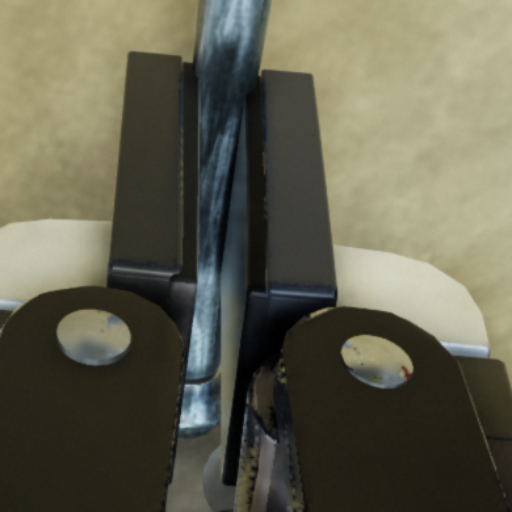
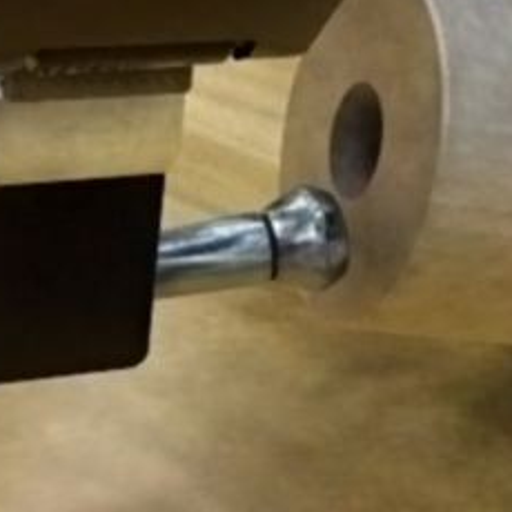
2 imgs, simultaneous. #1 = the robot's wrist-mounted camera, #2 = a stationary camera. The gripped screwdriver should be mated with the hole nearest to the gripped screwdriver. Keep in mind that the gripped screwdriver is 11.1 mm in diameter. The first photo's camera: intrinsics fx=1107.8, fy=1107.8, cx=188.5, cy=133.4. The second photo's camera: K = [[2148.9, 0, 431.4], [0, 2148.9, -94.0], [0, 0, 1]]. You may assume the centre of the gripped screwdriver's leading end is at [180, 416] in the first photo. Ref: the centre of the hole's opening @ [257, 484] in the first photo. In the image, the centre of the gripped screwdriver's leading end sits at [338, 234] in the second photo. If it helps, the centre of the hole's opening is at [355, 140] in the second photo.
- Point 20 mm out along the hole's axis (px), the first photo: [285, 384]
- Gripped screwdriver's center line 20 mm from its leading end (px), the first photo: [199, 269]
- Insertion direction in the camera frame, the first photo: [-0.10, 0.72, 0.69]
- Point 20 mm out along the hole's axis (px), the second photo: [179, 116]
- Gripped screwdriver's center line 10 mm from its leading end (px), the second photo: [243, 250]
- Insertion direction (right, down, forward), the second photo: [0.88, 0.17, 0.45]
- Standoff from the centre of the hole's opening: 3.1 mm
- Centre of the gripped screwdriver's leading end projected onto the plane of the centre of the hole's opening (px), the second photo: [365, 237]
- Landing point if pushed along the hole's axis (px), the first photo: [178, 430]
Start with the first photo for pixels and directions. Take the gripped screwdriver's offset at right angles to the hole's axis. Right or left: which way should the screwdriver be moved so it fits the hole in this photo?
right
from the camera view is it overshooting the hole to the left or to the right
to the left
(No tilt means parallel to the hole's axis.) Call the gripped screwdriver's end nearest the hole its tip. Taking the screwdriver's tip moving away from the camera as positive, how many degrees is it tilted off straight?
-17.7°
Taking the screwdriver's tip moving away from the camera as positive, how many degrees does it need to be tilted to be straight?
17.7°
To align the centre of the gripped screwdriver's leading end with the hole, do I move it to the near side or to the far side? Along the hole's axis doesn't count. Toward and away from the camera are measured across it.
Near side
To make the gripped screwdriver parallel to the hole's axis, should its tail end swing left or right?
Right
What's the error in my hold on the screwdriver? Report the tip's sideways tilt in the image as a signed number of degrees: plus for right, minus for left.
3.2°
